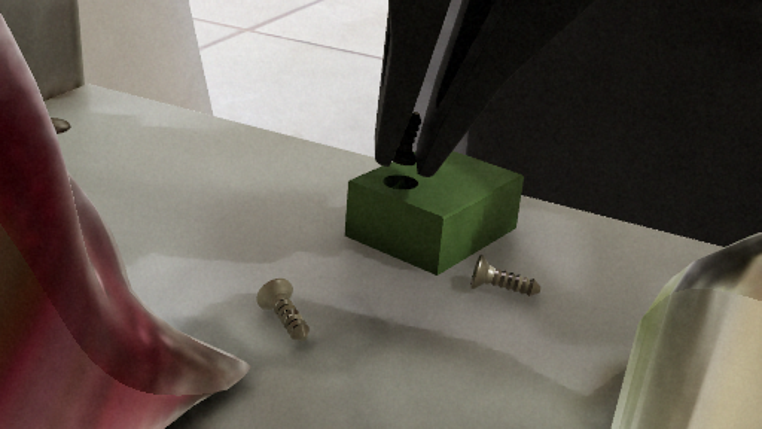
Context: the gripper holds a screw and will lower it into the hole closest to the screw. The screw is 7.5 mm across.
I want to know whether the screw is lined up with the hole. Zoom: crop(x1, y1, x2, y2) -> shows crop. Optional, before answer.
crop(320, 80, 470, 230)
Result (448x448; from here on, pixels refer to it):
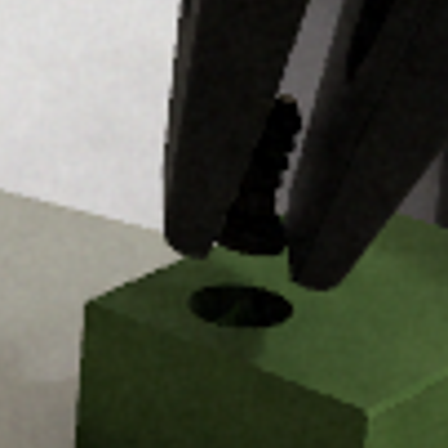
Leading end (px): (239, 234)
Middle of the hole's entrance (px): (240, 306)
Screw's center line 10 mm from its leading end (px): (279, 121)
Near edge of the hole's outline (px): (238, 328)
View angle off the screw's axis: 65°
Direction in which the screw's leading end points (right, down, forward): [-0.30, 0.83, 0.48]
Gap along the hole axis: 6.0 mm
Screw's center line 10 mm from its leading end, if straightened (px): (250, 112)
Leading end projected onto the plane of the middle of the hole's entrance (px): (233, 304)
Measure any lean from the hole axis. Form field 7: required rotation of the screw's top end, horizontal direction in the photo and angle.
Left, 13°
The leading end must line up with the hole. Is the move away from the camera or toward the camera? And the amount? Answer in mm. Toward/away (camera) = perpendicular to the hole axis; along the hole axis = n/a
Toward, 0.2 mm
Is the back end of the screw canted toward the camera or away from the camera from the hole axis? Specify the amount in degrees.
Toward, 4°
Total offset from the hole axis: 0.6 mm
